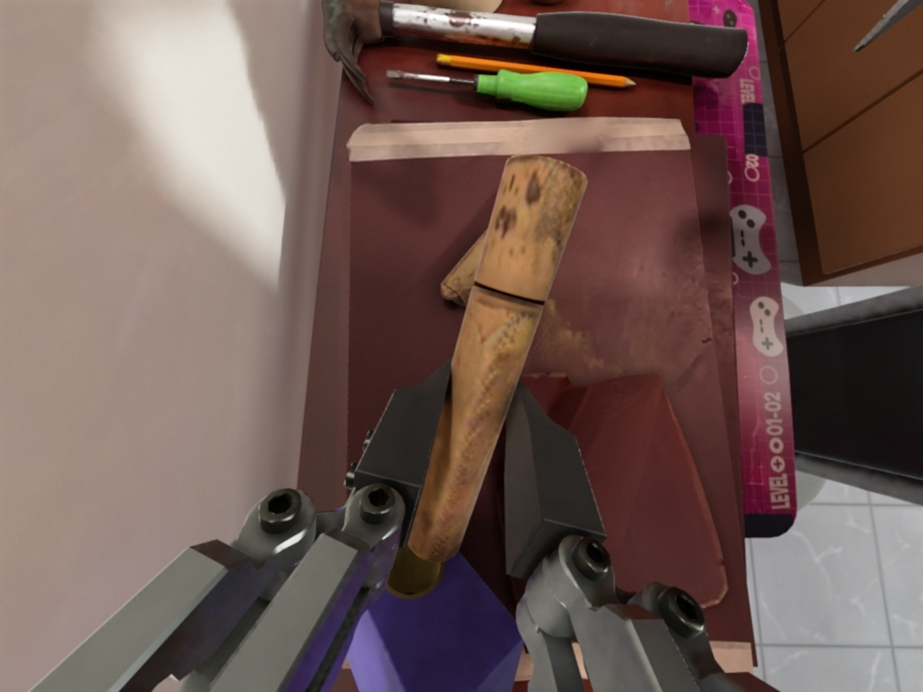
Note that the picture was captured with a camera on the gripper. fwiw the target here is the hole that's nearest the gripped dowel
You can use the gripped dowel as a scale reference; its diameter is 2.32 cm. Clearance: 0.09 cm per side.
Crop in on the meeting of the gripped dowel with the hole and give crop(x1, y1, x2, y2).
crop(290, 320, 660, 690)
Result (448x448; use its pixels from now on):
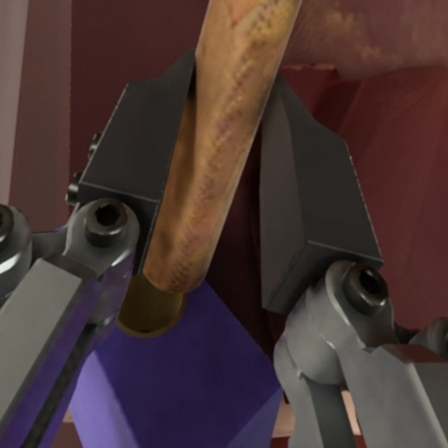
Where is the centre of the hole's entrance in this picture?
(147, 295)
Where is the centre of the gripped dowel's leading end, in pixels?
(173, 261)
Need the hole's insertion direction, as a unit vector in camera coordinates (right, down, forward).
[-0.11, 0.95, 0.29]
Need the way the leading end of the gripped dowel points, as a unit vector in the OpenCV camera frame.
[-0.26, 0.92, 0.30]
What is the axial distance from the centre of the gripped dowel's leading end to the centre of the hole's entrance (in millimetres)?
18.0
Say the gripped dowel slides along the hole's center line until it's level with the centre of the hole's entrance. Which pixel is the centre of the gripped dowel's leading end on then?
(169, 300)
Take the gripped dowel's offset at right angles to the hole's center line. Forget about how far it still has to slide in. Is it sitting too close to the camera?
Yes
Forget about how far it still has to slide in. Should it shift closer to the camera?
No
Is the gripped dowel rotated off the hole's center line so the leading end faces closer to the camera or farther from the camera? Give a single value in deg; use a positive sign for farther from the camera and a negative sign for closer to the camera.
1
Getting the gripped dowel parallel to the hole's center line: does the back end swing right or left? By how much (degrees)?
8 degrees left
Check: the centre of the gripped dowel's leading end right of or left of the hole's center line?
right
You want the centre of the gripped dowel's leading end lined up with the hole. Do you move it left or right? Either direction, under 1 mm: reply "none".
left
